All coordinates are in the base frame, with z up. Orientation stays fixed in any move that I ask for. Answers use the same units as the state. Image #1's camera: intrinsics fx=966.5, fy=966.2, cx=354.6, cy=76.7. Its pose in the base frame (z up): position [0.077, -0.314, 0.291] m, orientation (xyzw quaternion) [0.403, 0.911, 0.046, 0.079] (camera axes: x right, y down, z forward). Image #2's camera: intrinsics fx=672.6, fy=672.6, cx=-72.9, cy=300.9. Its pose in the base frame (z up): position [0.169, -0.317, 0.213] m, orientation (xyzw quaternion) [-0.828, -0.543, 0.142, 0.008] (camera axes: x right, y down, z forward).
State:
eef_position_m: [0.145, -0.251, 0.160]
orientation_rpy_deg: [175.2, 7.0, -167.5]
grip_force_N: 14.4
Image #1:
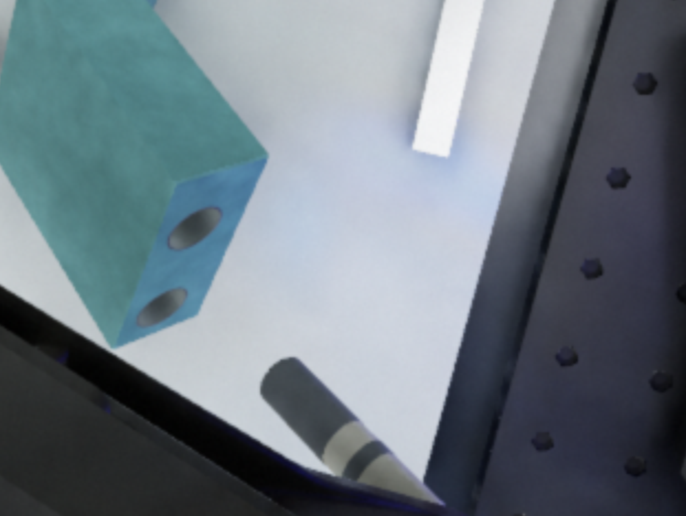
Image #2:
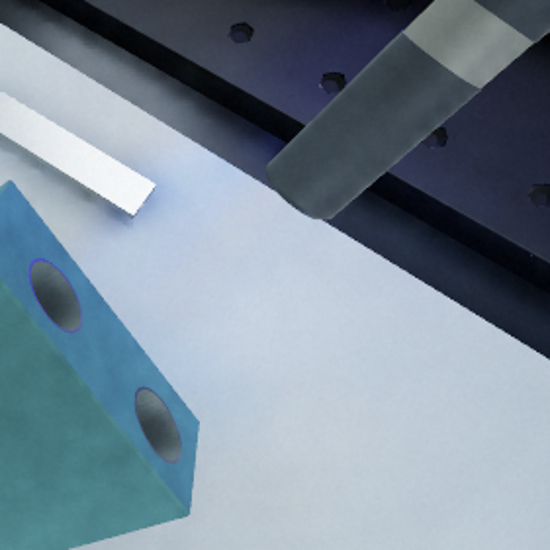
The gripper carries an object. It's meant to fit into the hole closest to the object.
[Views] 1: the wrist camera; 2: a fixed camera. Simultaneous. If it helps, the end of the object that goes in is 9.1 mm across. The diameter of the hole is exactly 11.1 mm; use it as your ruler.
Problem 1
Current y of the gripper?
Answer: -0.251 m
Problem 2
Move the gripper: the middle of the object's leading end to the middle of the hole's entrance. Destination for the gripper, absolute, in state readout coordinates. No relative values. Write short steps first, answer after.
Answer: Now at [0.145, -0.251, 0.160]
Move by [-0.003, -0.029, -0.016]
x: 0.145 - 0.003 = 0.142
y: -0.251 - 0.029 = -0.280
z: 0.160 - 0.016 = 0.144
=> [0.142, -0.280, 0.144]
